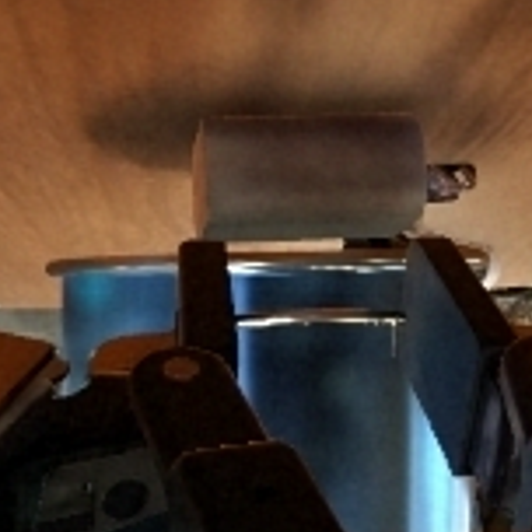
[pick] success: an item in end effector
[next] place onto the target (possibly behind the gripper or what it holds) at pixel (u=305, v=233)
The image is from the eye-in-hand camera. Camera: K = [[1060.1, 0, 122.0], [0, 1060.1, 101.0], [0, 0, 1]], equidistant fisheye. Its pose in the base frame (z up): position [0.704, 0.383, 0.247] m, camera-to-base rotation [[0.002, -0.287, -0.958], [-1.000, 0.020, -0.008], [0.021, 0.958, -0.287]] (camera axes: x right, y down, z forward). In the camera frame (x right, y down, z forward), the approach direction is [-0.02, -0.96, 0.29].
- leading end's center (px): [267, 260]
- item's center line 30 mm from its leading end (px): [268, 396]
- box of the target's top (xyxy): [194, 216, 427, 246]
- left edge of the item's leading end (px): [47, 263]
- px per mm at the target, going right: 4.5
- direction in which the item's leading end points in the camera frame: [0.00, -0.98, 0.19]
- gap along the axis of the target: 5.9 mm

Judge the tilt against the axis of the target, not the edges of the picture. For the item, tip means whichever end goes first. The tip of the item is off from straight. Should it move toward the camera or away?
away

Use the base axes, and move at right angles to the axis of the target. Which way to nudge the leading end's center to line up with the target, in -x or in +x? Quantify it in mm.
Hard to tell from this view: somewhere between 12.0 mm -x and 2.0 mm +x. A closer look or another angle would help.

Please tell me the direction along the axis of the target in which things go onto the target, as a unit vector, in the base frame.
[0.00, 0.00, -1.00]

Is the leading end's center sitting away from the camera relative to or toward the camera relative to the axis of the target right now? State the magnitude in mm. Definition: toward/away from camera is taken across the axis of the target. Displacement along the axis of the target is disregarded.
Unclear from this view: probably between 7.0 mm toward and 13.0 mm away. I'd look again from closer, or from another side.

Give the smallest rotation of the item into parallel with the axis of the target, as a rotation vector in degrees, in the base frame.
[1, 6, 0]

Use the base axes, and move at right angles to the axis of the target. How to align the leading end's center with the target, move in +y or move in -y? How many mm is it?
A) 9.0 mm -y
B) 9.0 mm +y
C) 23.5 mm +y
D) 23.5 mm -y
A
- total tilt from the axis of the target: 6°
